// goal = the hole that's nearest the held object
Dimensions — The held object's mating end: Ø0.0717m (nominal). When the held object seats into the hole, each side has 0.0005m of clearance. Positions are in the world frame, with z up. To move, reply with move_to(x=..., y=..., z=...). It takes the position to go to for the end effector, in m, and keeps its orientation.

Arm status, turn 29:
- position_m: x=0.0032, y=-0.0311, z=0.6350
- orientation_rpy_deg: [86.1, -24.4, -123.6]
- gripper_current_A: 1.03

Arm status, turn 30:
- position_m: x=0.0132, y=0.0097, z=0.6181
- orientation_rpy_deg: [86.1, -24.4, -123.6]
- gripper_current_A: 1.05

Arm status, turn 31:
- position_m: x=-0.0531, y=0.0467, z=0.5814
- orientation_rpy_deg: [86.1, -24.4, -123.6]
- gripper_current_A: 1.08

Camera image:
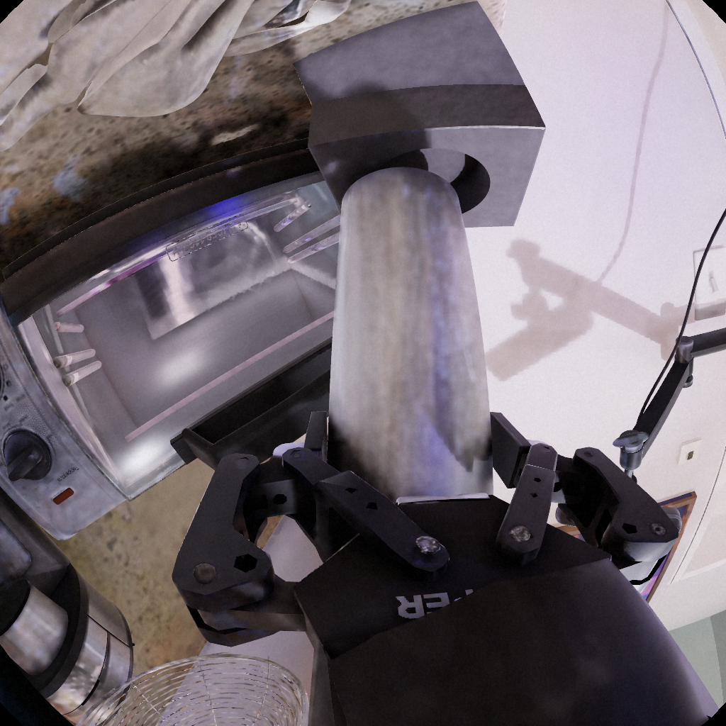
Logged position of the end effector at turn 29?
x=0.0032, y=-0.0311, z=0.6350

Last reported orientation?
[86.1, -24.4, -123.6]

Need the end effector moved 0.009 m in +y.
move_to(x=-0.0531, y=0.0557, z=0.5814)
